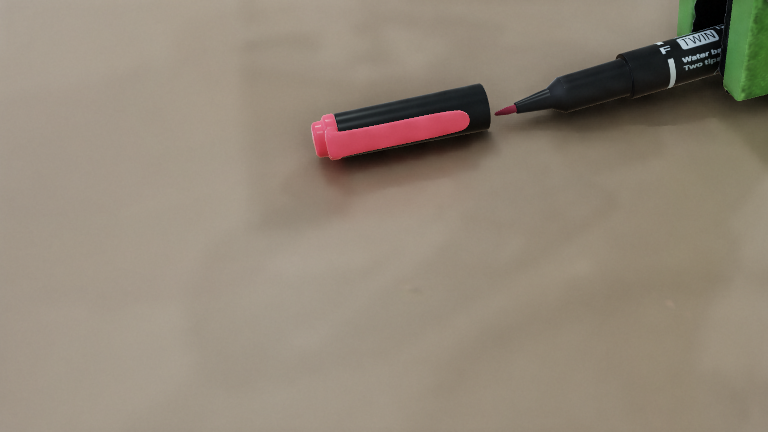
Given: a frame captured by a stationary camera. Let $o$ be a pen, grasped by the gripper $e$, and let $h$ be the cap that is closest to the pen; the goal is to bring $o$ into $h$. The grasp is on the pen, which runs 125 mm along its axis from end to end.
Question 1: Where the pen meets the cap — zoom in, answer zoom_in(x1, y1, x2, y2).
zoom_in(450, 50, 600, 200)
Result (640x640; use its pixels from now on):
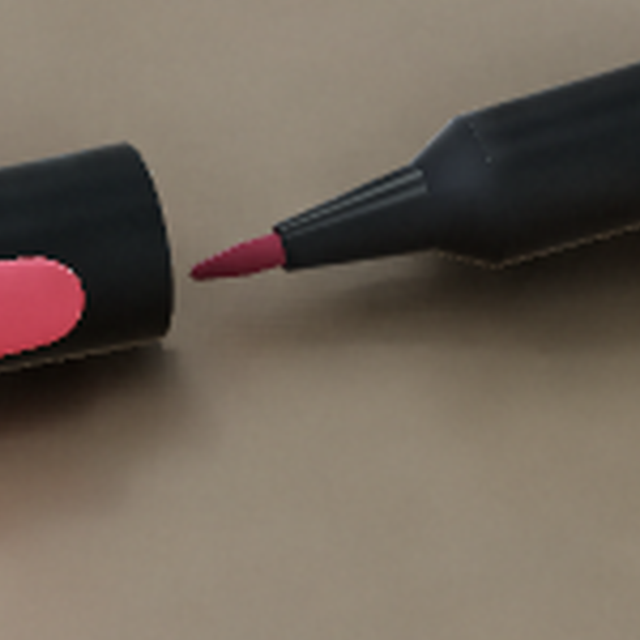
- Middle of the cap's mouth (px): (144, 240)
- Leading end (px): (189, 275)
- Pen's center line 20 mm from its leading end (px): (540, 172)
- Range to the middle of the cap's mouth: 19.2 cm
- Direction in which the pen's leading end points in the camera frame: [-0.96, 0.28, -0.03]
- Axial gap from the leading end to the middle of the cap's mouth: 2 mm
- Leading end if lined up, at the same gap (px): (187, 232)
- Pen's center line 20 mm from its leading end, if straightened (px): (540, 203)
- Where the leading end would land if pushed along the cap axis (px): (147, 283)
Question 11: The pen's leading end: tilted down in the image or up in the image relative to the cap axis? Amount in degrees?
Down, 5°
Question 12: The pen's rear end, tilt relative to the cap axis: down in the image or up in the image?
Up
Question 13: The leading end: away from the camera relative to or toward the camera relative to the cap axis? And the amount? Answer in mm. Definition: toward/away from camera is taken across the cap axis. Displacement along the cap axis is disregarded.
Away, 1 mm
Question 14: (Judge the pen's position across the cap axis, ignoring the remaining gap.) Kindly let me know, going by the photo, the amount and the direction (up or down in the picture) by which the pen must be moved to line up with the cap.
Up, 2 mm
